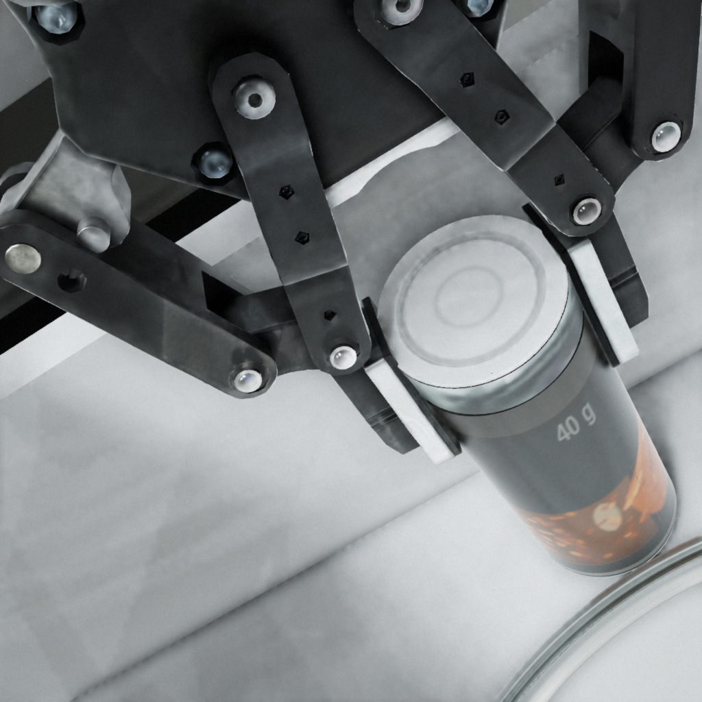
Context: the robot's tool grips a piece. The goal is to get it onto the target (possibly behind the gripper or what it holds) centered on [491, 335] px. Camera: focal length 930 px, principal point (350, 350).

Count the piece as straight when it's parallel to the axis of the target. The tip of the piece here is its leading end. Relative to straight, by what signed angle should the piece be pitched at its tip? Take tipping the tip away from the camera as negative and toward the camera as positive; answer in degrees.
+6.5°

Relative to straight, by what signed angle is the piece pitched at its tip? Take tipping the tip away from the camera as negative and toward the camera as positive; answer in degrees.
-6.5°
